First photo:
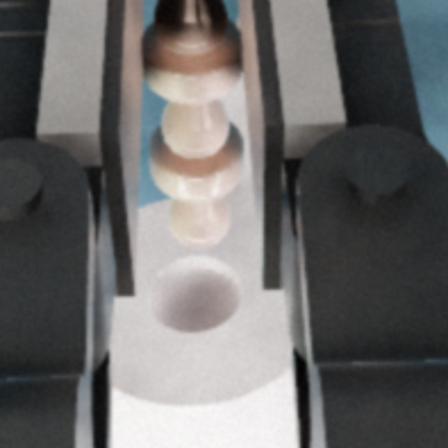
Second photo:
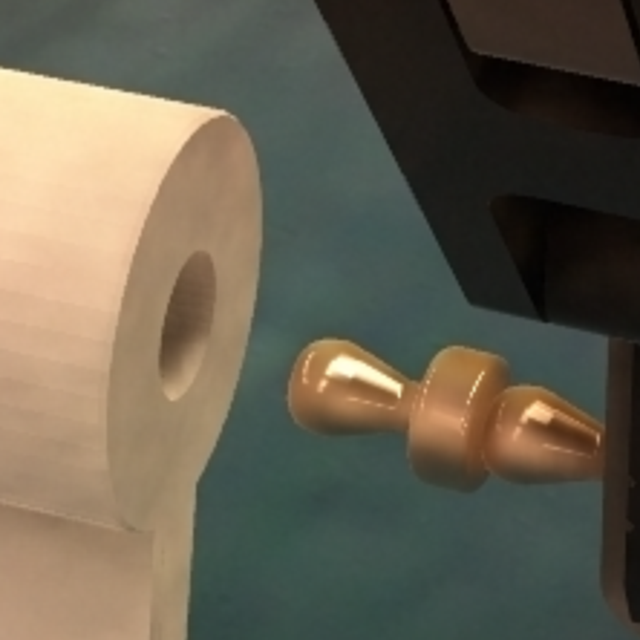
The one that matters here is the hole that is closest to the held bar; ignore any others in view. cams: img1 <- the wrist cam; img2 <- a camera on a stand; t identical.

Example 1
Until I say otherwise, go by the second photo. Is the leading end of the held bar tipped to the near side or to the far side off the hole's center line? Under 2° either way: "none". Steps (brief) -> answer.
Leading end at (298, 380)
20 mm back along its center line: (539, 439)
If it were straight, that would be at (544, 432)
The difference has a component of 2.6 px to the near side
At about 2.61 px/mm, that's 2.6 / 2.61 = 1.0 mm
Its back end leans asin(1.0 / 20) = 3° that way, so its leading end points to the far side
=> Far side
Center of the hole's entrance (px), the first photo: (194, 293)
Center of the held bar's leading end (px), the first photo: (199, 231)
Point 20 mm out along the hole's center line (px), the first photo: (180, 188)
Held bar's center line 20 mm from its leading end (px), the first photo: (195, 117)
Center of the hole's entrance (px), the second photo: (188, 324)
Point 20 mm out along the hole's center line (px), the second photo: (428, 375)
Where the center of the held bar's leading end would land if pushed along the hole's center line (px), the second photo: (182, 355)
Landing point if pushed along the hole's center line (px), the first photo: (206, 280)
